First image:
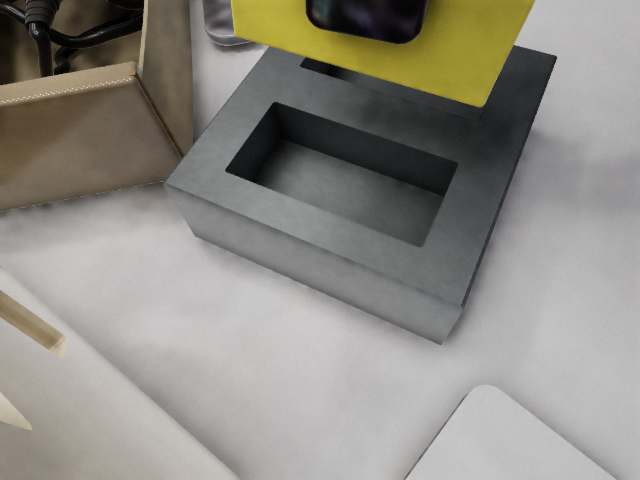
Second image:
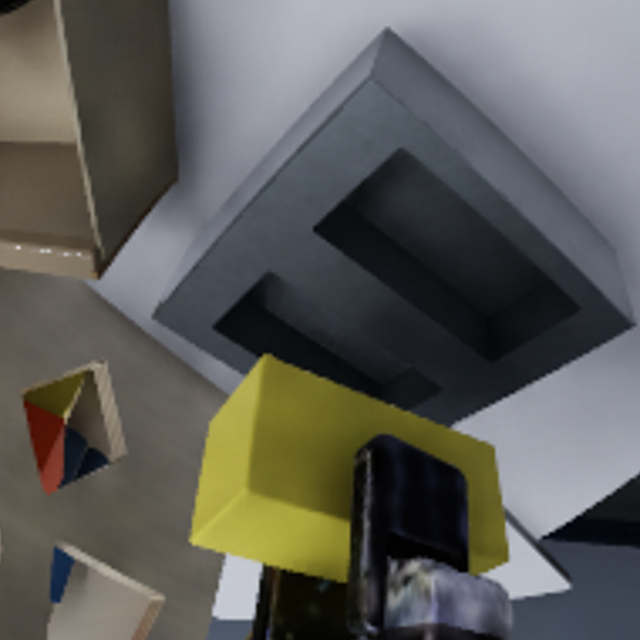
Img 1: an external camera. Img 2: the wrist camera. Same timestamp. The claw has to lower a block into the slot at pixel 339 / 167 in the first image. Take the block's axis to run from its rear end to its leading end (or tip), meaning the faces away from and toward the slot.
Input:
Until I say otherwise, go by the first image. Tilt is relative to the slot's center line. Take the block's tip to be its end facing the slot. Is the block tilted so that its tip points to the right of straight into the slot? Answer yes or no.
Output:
no

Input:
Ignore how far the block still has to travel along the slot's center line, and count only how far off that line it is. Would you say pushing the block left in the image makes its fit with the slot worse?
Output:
No

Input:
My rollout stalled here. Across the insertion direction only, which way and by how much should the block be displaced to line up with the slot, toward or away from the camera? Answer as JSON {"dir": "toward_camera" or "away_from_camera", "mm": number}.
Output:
{"dir": "toward_camera", "mm": 14.9}

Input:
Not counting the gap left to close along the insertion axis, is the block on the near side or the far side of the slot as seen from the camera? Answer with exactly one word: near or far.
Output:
far

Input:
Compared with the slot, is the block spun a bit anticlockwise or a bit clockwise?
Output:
anticlockwise

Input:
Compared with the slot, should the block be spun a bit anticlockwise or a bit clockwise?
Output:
clockwise

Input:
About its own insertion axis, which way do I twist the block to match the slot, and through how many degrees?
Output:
Clockwise, through 7 degrees.

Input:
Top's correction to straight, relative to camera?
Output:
2° toward the camera.

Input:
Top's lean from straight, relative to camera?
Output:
2° away from the camera.

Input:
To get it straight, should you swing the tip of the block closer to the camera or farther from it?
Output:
farther
